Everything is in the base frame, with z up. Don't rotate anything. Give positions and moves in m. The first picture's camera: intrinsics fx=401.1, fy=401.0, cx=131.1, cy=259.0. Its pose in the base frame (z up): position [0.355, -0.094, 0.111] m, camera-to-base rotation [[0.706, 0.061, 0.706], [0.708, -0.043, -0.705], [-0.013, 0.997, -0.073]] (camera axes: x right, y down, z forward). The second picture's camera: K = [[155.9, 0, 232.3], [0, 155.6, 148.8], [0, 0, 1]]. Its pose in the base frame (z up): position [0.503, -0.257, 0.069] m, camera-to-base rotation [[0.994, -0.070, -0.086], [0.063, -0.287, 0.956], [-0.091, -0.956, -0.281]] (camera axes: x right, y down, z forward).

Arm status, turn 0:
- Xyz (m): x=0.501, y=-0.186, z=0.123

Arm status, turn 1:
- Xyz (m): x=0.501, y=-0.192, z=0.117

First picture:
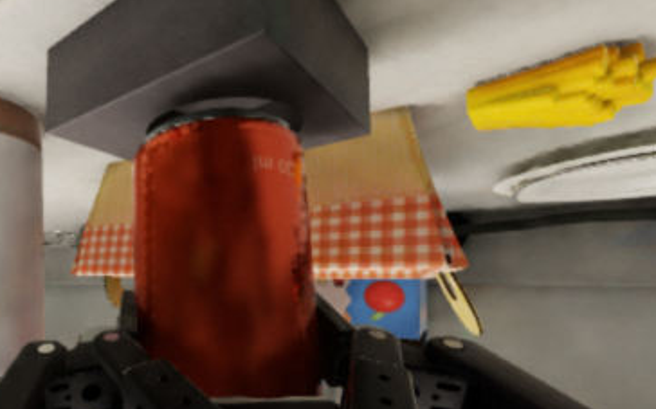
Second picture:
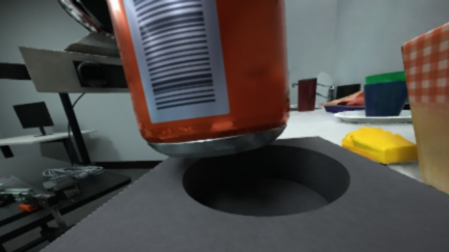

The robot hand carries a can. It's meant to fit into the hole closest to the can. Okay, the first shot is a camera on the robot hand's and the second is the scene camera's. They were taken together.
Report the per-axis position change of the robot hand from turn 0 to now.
x=0.000, y=-0.006, z=-0.006
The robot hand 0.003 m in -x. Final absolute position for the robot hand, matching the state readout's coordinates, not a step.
x=0.498, y=-0.192, z=0.117
